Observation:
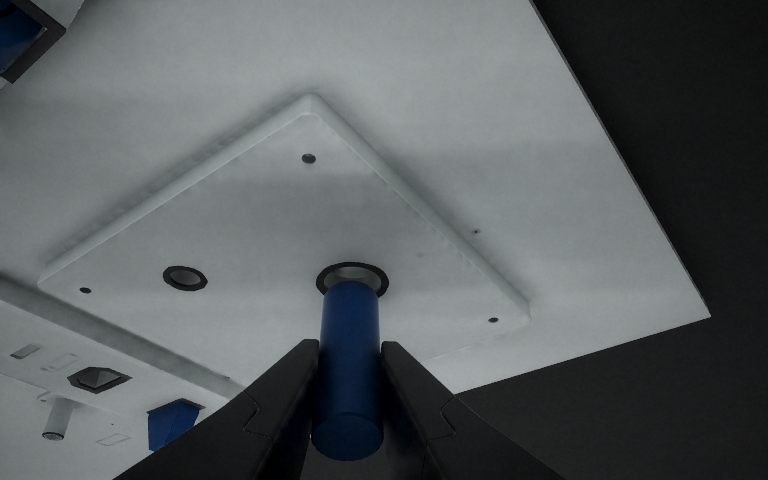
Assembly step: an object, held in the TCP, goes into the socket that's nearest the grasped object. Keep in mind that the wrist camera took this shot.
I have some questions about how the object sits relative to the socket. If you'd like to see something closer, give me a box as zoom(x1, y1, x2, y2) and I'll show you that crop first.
zoom(230, 190, 520, 480)
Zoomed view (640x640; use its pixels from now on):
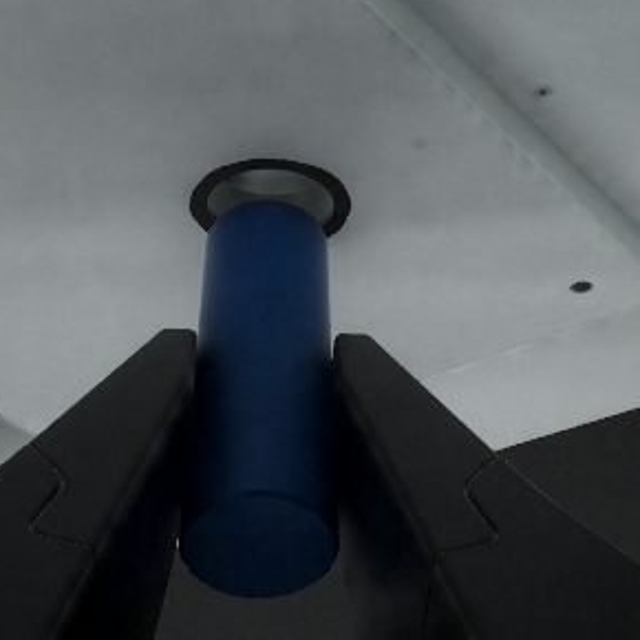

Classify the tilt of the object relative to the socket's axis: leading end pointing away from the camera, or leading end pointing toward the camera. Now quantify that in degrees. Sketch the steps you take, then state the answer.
If it were straight, the object would be seen about 57° from end-on
It's seen about 38° from end-on
Its tail end leans 57 - 38 = 19° toward the camera, so its leading end points away from the camera
Answer: away, 19°
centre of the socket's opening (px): (270, 206)
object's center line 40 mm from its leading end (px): (261, 477)
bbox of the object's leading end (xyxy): [206, 197, 327, 293]
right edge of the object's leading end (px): (327, 247)
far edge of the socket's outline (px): (269, 240)
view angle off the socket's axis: 56°
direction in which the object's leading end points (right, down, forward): [-0.03, -0.53, 0.85]
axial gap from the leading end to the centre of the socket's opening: 6.4 mm
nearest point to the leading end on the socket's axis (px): (269, 246)
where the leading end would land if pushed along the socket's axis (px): (268, 206)
